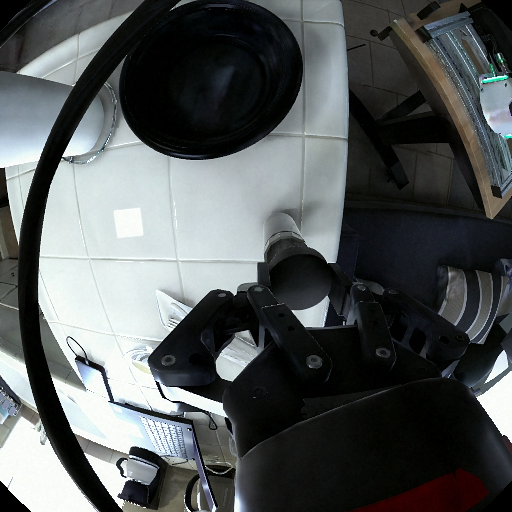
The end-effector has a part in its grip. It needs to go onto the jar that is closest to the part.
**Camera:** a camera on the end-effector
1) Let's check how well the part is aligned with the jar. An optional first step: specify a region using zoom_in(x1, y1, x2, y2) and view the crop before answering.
zoom_in(220, 200, 350, 330)
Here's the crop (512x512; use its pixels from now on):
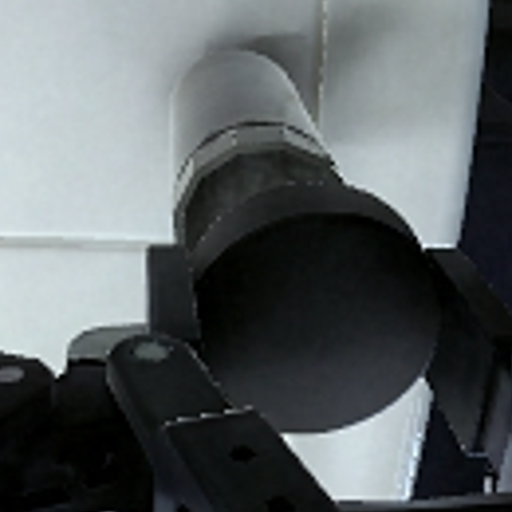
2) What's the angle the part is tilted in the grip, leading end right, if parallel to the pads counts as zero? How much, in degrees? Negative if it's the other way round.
0
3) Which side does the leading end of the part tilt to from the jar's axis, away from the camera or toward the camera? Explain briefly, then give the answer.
Leading end at (305, 295)
10 mm back along its center line: (314, 325)
If it were straight, that would be at (313, 322)
The difference has a component of 3.5 px away from the camera
At about 5.01 px/mm, that's 3.5 / 5.01 = 0.7 mm
Its tail end leans asin(0.7 / 10) = 4° that way, so its leading end points toward the camera
Answer: toward
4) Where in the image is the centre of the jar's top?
(265, 228)
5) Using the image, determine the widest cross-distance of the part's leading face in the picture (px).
249 px
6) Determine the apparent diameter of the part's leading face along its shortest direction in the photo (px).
210 px
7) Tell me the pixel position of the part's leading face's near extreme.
(275, 185)
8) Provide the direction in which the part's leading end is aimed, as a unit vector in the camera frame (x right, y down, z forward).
[0.00, -0.46, 0.89]
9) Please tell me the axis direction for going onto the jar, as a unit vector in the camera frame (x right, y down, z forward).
[0.02, -0.39, 0.92]
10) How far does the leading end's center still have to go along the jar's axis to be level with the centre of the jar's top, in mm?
33.1 mm
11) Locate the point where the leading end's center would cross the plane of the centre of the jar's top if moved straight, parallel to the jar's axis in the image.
(283, 222)
